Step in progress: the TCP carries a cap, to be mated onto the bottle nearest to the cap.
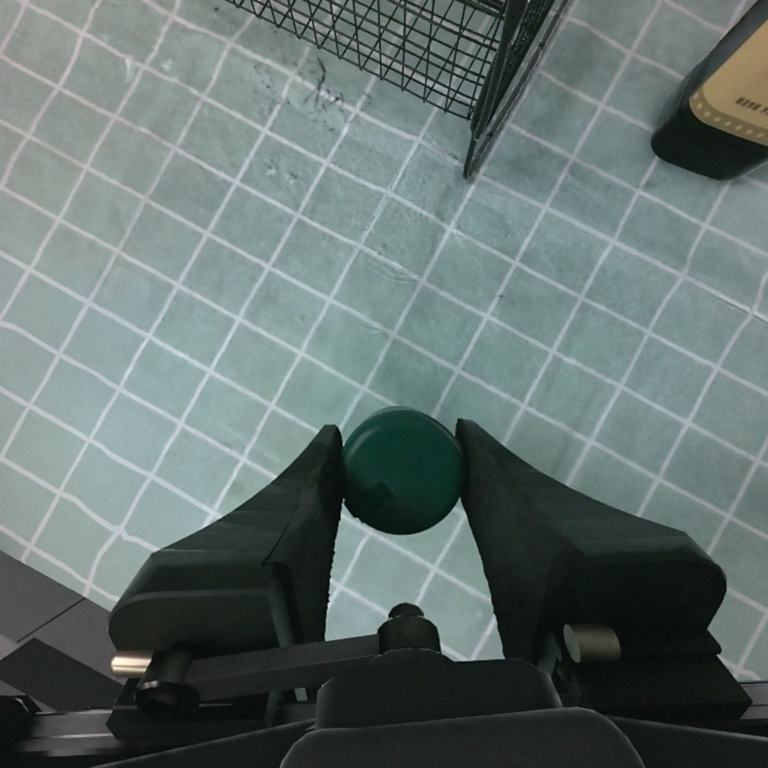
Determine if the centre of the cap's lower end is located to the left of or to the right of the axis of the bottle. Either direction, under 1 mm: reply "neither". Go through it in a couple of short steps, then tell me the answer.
Leading end at (398, 452), bottle at (394, 492)
Gap along the axis ≈ 3.1 mm
Pushed straight on, it lands at (398, 451)
Its miss has a component of 4.4 px to the right
Scale that way ≈ 2.82 px/mm
Offset = 4.4 / 2.82 = 1.6 mm
Answer: right

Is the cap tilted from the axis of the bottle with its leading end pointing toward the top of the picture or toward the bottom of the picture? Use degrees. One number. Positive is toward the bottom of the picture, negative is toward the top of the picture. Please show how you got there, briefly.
Leading end at (398, 452)
20 mm back along its center line: (399, 473)
If it were straight, that would be at (399, 464)
The difference has a component of 9.6 px toward the bottom of the picture
At about 3.48 px/mm, that's 9.6 / 3.48 = 2.8 mm
Its tail end leans asin(2.8 / 20) = 8° that way, so its leading end points toward the top of the picture
Answer: -8

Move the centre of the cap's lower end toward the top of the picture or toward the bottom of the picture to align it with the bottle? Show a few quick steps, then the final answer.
Leading end at (398, 452), bottle at (394, 492)
Gap along the axis ≈ 3.1 mm
Pushed straight on, it lands at (398, 451)
Its miss has a component of 41.0 px toward the top of the picture
Scale that way ≈ 2.84 px/mm
Offset = 41.0 / 2.84 = 14.4 mm
Answer: down
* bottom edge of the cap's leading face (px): (398, 498)
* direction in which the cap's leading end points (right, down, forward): [0.02, -0.11, 0.99]
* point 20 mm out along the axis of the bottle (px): (394, 511)
